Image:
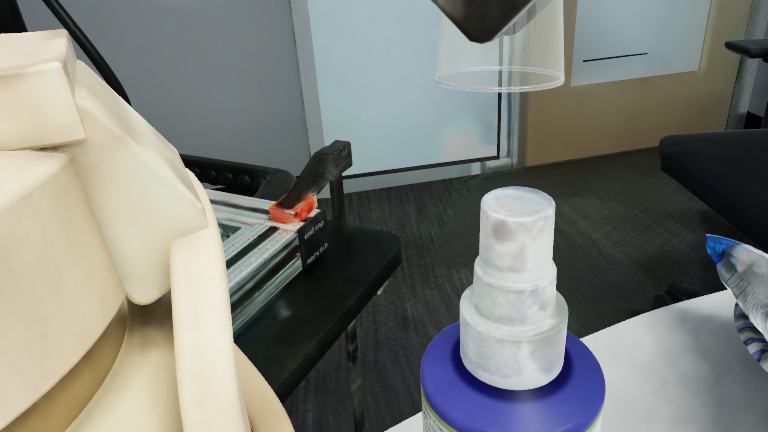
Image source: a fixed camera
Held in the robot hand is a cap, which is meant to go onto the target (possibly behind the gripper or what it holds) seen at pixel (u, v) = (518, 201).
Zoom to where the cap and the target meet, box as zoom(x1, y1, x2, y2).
zoom(340, 0, 650, 310)
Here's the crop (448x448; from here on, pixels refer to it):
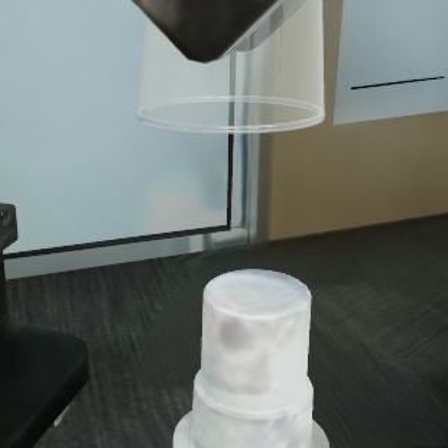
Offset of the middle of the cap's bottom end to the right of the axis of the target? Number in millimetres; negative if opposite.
-5.3
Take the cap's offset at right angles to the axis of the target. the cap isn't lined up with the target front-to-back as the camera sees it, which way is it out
forward, toward the camera
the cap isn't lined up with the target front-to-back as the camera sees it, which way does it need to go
back, away from the camera
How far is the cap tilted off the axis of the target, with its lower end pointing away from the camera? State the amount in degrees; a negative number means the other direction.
-6
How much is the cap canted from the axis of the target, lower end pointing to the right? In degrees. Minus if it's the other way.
-1
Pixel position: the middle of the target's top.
[257, 291]
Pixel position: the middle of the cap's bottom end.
[228, 116]
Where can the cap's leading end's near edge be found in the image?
[226, 133]
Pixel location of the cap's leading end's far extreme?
[230, 101]
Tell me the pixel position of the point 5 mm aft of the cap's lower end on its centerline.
[230, 81]
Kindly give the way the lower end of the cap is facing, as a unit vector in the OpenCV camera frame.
[0.03, 0.92, 0.38]
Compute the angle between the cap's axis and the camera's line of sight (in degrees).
80
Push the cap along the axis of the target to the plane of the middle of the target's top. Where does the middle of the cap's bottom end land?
[224, 294]
